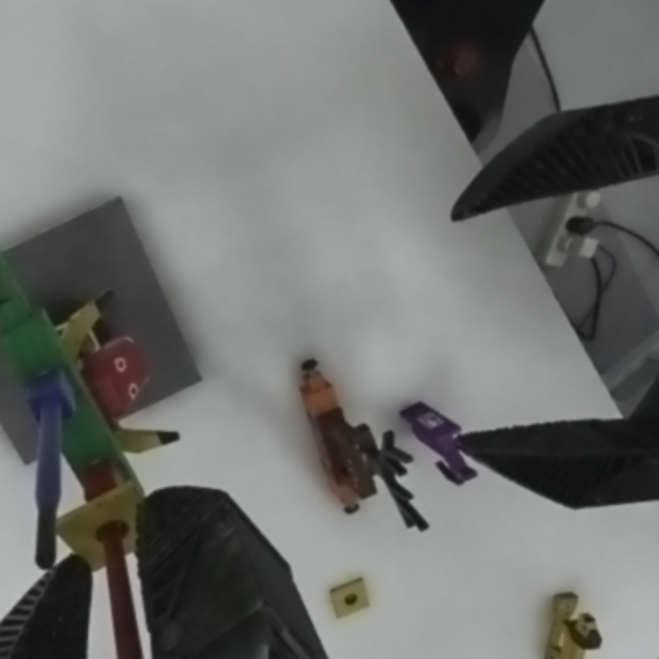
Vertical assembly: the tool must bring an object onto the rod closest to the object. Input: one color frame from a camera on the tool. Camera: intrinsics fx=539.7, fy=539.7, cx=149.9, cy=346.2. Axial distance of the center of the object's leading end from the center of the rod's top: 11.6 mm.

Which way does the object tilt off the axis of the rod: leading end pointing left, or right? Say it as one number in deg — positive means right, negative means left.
-5
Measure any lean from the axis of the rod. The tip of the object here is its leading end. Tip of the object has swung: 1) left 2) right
1
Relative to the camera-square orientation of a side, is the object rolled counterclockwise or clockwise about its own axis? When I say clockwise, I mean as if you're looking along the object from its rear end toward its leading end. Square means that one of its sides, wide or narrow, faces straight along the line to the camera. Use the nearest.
Counterclockwise
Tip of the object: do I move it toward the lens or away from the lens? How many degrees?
Away from the lens, 16°
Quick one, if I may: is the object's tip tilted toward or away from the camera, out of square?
Toward
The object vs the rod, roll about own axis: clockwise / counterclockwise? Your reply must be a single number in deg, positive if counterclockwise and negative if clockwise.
1
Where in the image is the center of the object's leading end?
x=110, y=523
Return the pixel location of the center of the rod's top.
x=106, y=503
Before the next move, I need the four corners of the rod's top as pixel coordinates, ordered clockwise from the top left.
x=82, y=498, x=114, y=481, x=130, y=508, x=99, y=525
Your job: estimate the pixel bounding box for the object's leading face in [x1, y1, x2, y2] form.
[50, 478, 164, 564]
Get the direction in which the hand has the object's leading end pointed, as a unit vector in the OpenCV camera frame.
[-0.27, -0.52, 0.81]
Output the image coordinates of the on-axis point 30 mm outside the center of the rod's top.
x=115, y=560
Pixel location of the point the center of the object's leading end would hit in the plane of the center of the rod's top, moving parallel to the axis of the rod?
x=107, y=504
